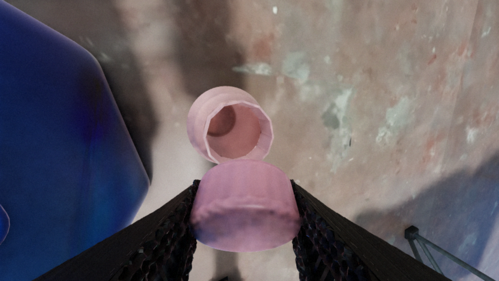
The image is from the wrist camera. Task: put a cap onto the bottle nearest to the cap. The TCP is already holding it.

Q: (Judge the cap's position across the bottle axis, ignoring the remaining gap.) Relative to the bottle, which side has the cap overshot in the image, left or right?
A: Left

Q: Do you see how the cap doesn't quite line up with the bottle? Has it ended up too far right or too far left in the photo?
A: It's ended up too far left.

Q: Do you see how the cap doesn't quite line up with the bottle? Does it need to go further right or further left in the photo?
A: It needs to go further right.

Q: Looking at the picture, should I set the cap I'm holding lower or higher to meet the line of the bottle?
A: higher

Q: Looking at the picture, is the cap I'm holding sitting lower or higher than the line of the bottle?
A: lower

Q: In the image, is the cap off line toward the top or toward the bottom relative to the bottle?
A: Toward the bottom

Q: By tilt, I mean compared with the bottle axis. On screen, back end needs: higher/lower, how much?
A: Higher, 26°

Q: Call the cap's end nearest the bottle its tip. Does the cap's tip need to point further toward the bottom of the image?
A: Yes

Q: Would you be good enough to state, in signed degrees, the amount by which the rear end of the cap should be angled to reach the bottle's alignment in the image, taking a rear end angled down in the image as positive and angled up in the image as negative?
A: -26°

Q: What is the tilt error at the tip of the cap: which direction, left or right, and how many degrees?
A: Right, 14°
